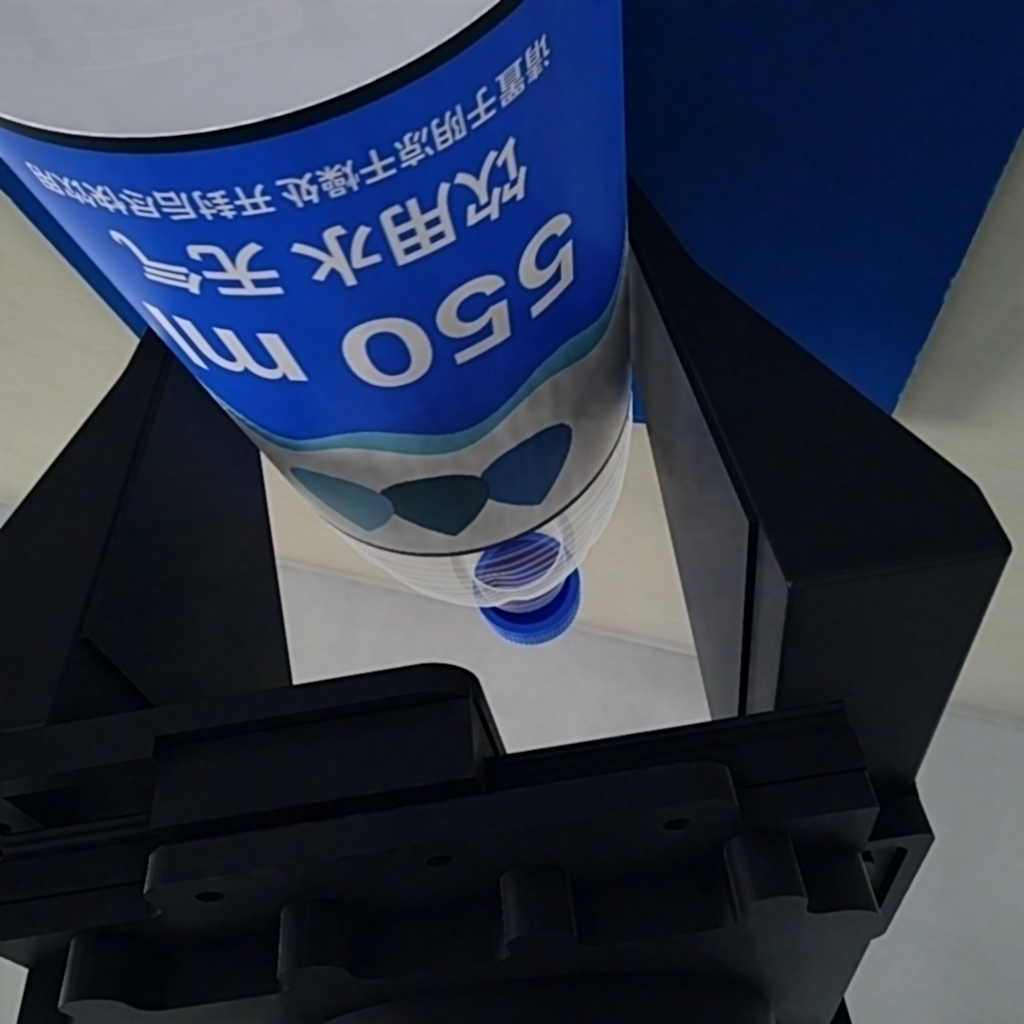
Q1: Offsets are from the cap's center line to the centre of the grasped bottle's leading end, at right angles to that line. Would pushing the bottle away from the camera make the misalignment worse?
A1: No
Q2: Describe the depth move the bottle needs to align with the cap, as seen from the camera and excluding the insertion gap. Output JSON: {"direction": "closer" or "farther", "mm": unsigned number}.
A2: {"direction": "farther", "mm": 3.5}
